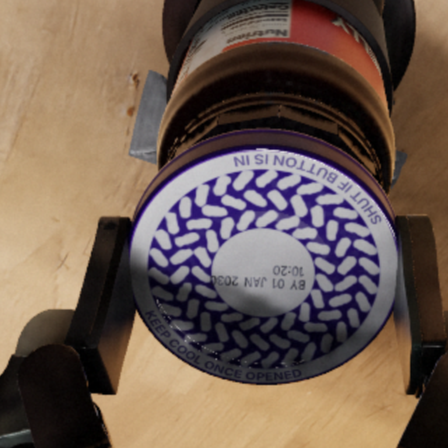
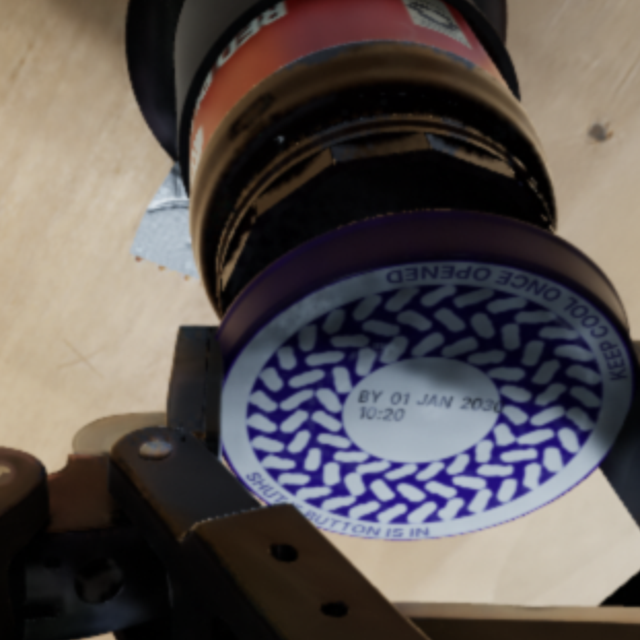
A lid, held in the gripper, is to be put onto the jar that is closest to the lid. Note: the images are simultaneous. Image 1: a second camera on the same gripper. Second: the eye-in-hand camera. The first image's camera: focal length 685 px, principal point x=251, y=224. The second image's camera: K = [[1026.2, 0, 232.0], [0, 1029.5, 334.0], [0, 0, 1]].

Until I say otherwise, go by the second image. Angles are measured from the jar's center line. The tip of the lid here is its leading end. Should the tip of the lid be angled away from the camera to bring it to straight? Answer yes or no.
yes

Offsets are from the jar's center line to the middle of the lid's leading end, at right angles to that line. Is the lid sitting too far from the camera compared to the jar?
Yes

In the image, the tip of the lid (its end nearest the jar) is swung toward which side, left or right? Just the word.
right

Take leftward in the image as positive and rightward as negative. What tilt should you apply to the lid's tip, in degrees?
5°
